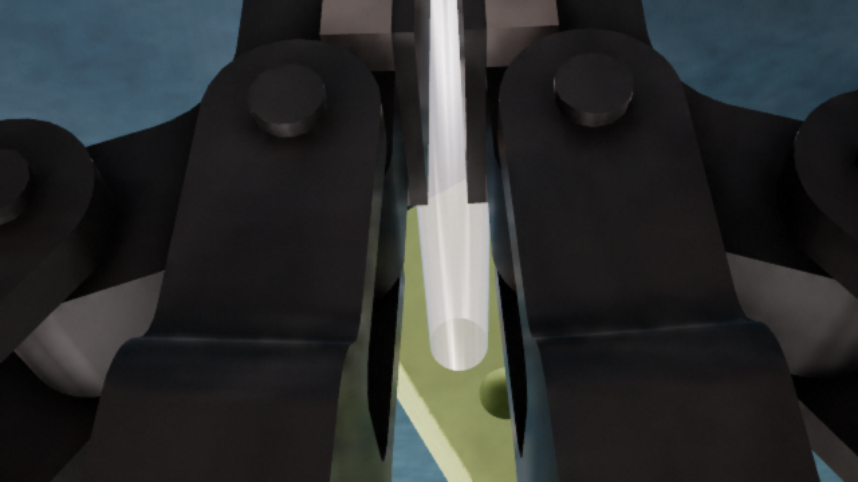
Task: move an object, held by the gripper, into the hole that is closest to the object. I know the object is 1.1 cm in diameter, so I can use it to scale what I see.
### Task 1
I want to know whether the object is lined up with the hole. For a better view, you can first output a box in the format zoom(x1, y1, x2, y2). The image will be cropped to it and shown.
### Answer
zoom(360, 222, 620, 482)
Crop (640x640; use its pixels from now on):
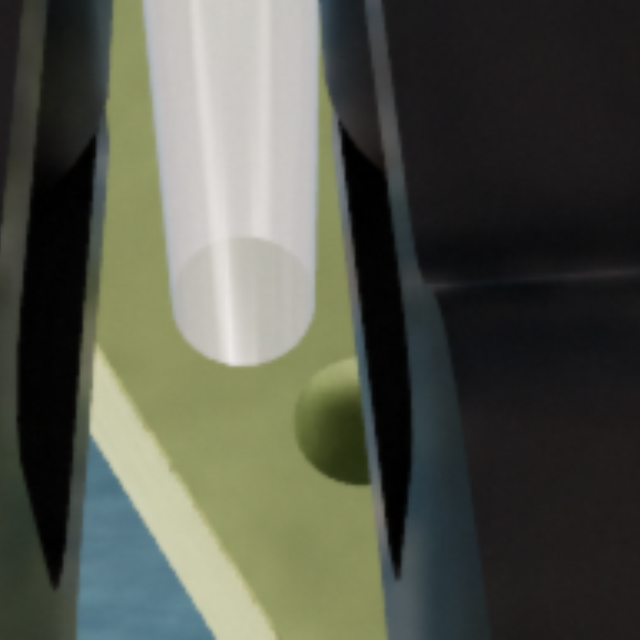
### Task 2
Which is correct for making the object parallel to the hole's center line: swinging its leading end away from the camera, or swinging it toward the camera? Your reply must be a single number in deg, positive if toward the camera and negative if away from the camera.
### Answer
0.7
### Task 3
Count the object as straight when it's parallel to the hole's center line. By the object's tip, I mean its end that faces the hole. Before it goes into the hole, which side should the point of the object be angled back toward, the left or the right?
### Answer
It should be angled back toward the right.
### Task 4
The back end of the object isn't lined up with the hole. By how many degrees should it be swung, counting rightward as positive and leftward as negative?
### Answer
-3.2°
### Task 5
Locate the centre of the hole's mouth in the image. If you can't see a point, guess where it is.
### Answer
[362, 420]
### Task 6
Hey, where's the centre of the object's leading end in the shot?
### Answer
[243, 300]
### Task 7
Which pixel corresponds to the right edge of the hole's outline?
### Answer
[431, 412]
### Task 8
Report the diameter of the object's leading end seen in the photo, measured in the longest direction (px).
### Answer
143 px
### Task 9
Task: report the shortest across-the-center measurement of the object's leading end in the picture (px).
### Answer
128 px
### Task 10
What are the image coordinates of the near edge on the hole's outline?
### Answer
[371, 485]
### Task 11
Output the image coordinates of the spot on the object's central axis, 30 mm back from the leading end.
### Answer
[235, 107]
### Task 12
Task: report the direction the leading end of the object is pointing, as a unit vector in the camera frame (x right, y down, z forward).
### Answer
[0.04, 0.52, 0.85]
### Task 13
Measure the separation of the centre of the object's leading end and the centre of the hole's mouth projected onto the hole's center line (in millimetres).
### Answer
26.7 mm
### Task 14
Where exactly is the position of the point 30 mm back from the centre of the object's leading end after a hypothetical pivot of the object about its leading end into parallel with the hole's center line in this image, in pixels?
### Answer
[210, 105]
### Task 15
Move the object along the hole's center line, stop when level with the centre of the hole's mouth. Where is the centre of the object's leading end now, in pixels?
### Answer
[266, 434]
